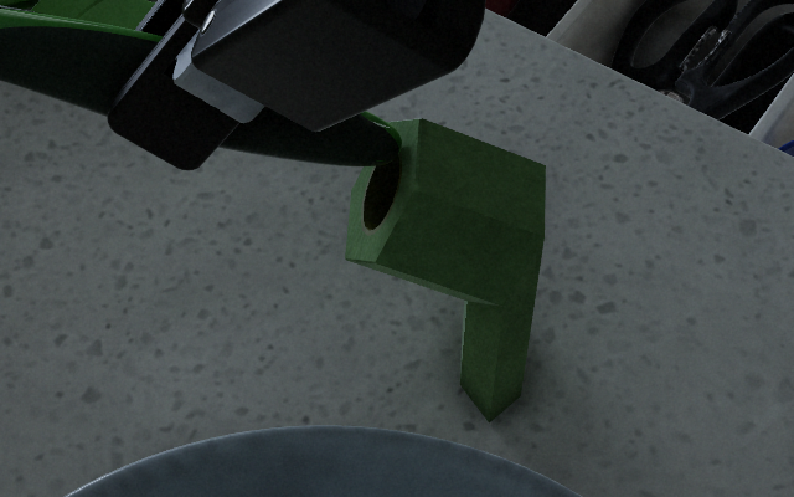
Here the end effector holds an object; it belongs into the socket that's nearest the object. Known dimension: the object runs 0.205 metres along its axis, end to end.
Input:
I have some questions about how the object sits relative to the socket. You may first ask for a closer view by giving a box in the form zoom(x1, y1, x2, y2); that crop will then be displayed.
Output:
zoom(270, 20, 530, 280)
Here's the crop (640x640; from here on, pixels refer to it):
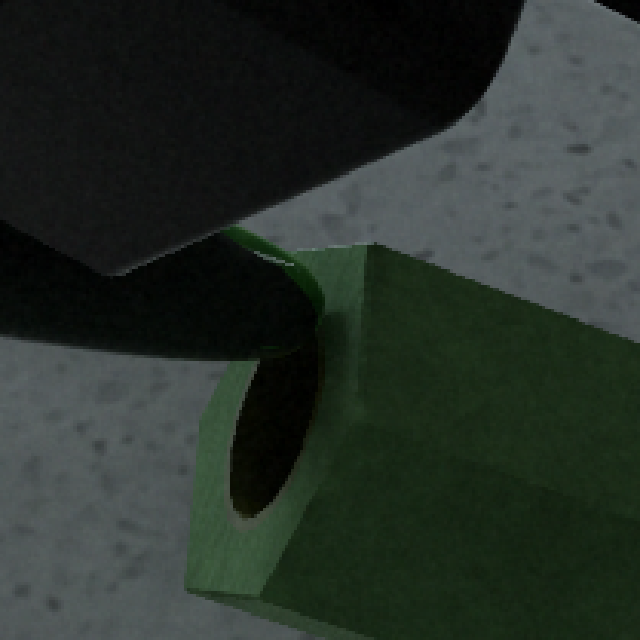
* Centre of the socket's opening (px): (273, 419)
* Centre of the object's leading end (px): (322, 317)
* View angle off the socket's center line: 69°
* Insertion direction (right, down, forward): [0.88, 0.30, 0.37]

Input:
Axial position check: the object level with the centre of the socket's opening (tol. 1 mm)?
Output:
Yes
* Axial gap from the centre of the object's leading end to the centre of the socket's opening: 0.5 mm
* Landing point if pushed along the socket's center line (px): (327, 319)

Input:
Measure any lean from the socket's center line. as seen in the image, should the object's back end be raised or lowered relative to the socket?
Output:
it should be raised.

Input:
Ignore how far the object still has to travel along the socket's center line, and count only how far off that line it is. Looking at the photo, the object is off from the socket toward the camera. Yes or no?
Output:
Yes

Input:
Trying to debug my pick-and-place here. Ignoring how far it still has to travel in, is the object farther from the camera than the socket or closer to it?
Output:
Closer

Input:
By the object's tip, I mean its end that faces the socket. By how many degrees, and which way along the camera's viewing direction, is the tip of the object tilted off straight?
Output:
5° toward the camera

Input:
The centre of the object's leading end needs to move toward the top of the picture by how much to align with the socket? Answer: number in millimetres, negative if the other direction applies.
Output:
-10.1
